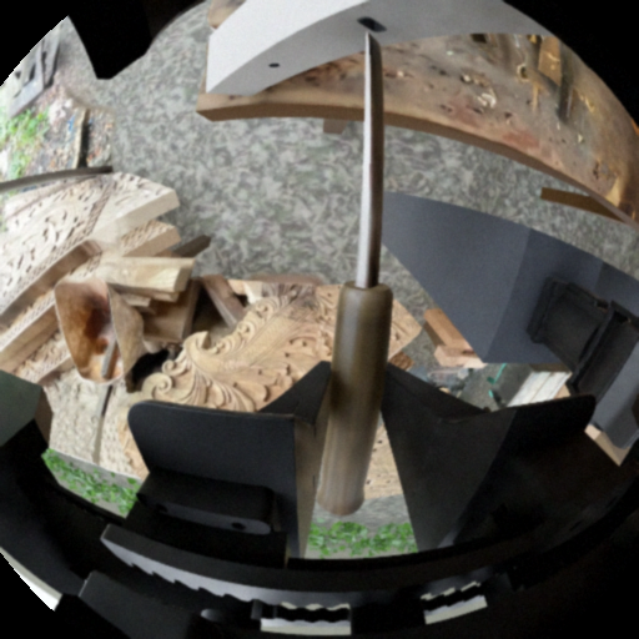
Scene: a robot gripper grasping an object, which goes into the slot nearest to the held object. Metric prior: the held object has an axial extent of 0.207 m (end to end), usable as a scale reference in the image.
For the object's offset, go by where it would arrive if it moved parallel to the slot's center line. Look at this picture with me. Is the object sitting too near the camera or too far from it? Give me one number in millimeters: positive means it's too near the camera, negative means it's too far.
+1.5 mm

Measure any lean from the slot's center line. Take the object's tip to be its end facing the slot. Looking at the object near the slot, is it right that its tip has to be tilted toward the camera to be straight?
Yes

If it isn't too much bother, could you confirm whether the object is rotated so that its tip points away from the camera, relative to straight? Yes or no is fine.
Yes

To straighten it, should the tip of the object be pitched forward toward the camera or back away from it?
The tip should be pitched forward toward the camera.
